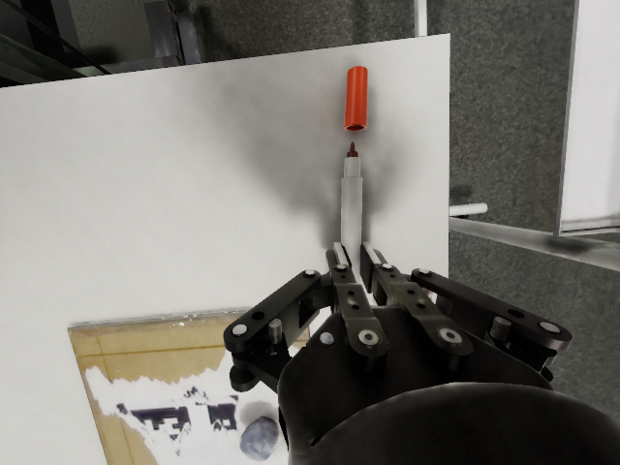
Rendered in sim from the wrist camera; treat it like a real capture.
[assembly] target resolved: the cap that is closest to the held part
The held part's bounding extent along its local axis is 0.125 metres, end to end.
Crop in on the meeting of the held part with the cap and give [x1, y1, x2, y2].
[310, 90, 410, 190]
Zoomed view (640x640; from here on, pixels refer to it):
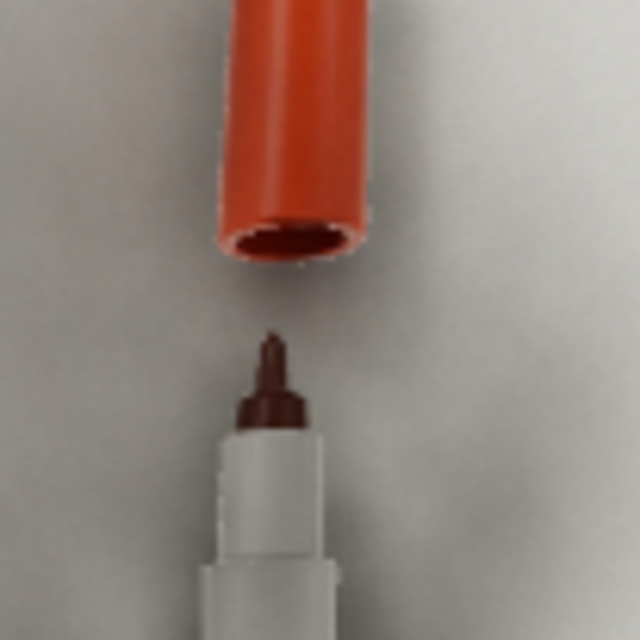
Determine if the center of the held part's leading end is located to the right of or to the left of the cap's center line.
left
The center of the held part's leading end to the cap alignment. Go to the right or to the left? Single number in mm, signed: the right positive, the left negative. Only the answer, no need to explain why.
2
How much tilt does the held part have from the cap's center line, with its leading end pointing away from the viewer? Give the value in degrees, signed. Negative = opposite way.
3
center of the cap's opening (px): [290, 243]
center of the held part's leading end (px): [272, 327]
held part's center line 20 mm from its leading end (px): [270, 510]
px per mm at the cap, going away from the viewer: 2.7
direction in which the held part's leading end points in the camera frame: [-0.01, -0.99, -0.12]
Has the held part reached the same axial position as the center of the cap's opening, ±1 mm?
no
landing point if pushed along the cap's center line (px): [275, 243]
